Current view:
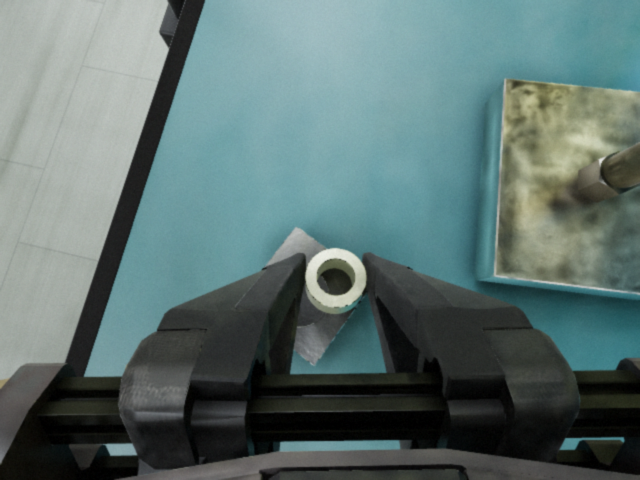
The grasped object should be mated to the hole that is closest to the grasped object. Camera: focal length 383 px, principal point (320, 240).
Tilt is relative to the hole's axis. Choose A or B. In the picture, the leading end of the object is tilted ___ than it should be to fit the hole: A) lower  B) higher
A
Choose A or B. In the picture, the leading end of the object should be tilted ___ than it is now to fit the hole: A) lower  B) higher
B
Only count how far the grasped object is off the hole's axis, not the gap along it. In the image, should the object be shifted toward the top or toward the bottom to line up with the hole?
Toward the bottom
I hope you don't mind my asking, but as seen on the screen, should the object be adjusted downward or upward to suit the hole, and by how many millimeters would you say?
Downward, 4.5 mm
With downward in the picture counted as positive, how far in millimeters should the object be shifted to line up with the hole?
+4.5 mm
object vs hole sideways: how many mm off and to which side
15.8 mm, right
